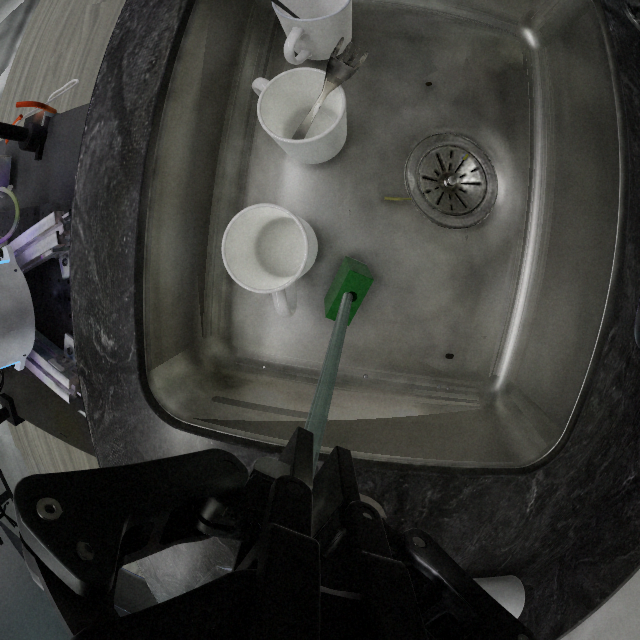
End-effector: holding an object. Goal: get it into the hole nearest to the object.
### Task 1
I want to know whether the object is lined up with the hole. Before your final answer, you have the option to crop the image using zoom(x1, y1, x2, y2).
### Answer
zoom(290, 240, 390, 340)
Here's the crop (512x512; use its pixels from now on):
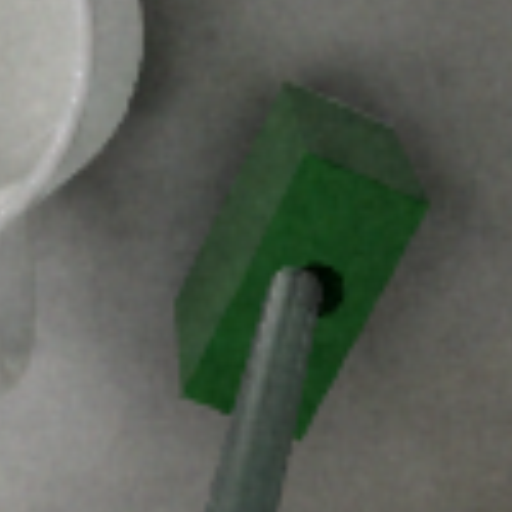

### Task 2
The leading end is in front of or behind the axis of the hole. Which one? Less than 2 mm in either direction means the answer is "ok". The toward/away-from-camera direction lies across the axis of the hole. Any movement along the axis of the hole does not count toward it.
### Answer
in front

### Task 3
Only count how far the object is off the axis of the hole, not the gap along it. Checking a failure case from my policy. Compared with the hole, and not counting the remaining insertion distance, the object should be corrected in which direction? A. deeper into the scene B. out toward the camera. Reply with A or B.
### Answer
A

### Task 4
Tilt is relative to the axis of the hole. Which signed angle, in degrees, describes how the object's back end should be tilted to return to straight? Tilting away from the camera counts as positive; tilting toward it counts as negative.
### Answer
+5.3°

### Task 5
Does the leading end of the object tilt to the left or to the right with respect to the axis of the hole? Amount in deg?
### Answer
9.8° right

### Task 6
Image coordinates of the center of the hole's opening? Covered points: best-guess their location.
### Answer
(315, 290)

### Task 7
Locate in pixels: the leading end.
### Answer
(294, 292)

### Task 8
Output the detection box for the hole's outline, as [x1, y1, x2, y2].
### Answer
[285, 263, 344, 317]

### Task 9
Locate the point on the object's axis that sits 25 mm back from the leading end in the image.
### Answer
(281, 346)

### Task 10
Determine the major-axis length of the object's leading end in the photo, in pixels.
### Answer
54

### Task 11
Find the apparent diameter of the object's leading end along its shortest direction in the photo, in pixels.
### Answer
49

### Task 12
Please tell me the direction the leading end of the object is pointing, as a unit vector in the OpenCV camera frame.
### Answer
[0.17, -0.44, 0.88]

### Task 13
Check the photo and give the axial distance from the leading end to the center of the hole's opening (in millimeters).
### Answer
4.4

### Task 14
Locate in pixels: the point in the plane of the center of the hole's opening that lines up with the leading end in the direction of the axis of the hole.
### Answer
(292, 282)

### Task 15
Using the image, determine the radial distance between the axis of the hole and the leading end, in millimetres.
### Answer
4.7
